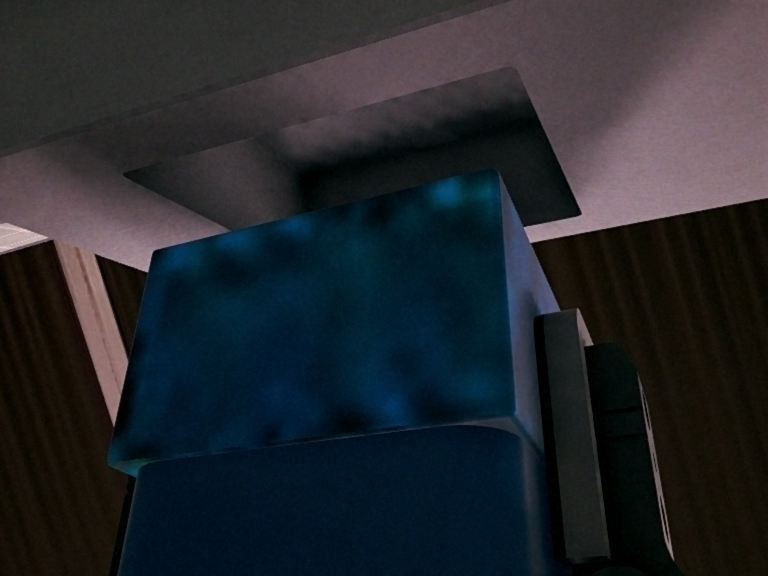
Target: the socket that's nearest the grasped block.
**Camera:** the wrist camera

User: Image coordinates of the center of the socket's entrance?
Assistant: (381, 197)
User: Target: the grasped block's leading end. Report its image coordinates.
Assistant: (383, 301)
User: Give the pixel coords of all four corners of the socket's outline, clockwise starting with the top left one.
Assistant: (118, 174), (514, 64), (583, 215), (308, 269)
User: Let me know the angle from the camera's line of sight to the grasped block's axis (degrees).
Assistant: 60°
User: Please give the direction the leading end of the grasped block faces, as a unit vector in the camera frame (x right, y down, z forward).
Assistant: [0.02, -0.86, 0.51]
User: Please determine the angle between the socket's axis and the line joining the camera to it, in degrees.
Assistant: 68°
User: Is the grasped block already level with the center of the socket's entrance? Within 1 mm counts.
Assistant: no
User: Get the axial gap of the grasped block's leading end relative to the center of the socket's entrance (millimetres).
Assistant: 16.2 mm
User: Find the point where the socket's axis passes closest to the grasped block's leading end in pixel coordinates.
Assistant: (387, 282)
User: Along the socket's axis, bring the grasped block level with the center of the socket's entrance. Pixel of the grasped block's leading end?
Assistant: (377, 223)
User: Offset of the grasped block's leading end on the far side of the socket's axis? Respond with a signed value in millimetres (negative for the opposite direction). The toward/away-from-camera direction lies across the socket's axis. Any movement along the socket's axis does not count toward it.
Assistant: 13.7
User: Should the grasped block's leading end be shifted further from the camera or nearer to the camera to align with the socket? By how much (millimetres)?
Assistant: nearer, 13.7 mm
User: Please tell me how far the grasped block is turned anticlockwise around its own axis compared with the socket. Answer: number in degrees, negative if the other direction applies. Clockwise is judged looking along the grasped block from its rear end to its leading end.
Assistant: 0
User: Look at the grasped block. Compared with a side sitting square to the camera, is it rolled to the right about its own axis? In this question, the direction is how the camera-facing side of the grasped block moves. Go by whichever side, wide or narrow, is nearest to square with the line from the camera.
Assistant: no
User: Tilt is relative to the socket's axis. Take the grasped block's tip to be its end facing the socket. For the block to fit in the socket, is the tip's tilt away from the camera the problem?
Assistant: Yes
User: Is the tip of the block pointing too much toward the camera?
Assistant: No
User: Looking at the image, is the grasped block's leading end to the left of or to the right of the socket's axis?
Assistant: left
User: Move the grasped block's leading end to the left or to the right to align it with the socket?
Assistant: right
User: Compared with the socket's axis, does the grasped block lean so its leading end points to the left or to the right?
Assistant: right
